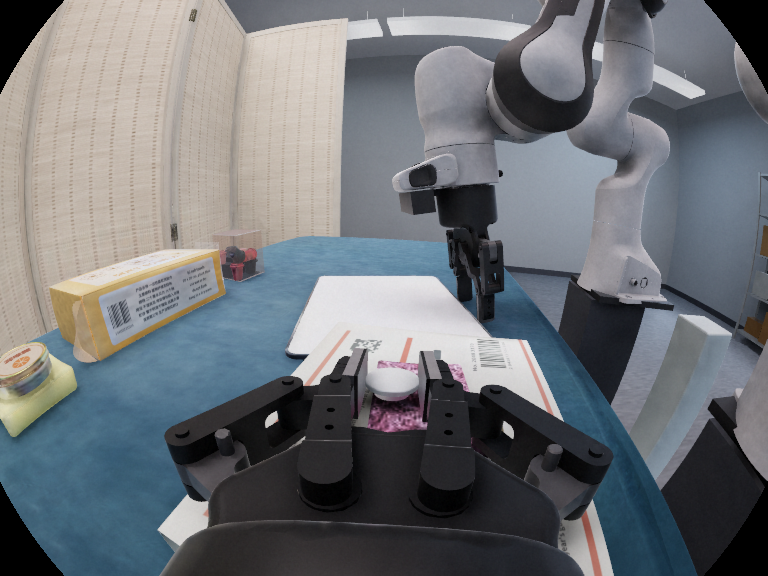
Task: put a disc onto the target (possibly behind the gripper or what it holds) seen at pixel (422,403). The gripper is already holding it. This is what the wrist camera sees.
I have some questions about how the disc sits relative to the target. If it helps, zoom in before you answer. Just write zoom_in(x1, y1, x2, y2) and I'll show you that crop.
zoom_in(240, 290, 510, 560)
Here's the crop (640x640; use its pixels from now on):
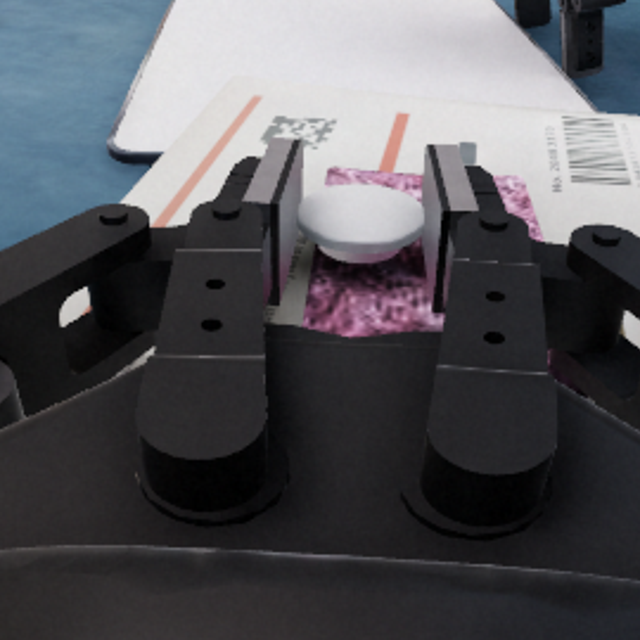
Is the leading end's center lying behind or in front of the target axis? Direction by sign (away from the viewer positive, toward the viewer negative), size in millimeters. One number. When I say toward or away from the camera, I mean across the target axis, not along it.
3.7
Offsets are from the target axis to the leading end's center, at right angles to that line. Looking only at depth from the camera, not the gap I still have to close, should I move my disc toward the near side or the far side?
Toward the near side.
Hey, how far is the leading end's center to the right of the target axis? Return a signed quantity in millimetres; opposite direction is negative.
-17.1
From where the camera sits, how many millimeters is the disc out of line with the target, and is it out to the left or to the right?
17.1 mm, to the left
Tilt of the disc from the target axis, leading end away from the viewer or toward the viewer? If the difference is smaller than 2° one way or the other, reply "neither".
Toward
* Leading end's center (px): (359, 242)
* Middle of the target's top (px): (433, 268)
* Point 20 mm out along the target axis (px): (442, 196)
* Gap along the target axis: 3.4 mm
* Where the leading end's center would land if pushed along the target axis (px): (359, 253)
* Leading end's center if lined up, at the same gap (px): (435, 257)
